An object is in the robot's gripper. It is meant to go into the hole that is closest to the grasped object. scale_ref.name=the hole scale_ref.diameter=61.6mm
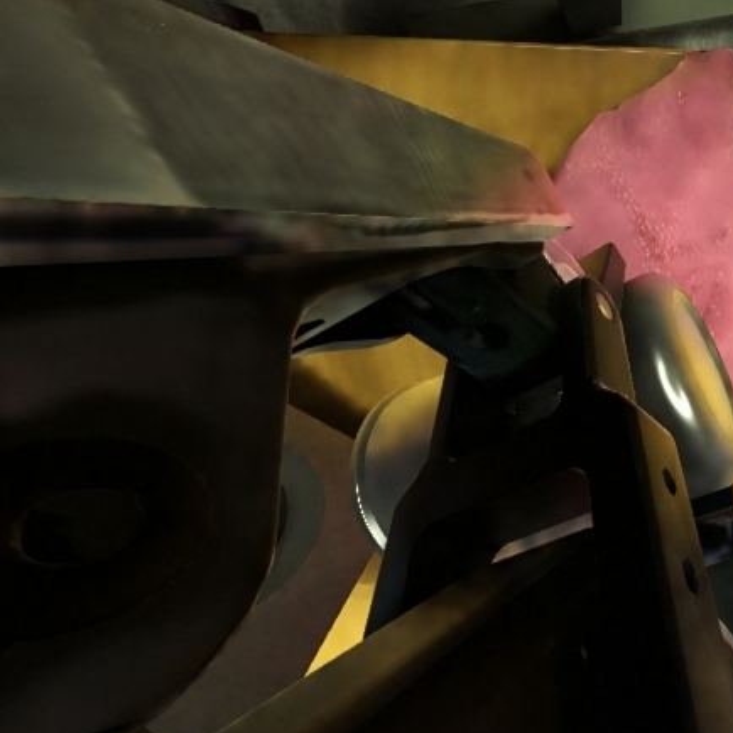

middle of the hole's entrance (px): (217, 524)
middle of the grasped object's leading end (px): (450, 473)
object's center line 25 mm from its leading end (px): (517, 446)
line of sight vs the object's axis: 44 degrees
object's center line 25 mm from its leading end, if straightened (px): (508, 463)
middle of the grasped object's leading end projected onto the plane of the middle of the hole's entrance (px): (315, 496)
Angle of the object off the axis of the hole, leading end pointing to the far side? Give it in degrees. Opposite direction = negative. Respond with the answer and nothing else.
-9
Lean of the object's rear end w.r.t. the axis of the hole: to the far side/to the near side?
far side
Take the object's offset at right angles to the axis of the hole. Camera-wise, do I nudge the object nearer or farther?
nearer
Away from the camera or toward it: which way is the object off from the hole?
away
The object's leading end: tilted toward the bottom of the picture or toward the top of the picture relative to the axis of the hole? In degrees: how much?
10 degrees down
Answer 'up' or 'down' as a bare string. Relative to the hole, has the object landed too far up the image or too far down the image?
up
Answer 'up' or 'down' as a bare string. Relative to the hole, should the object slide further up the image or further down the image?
down
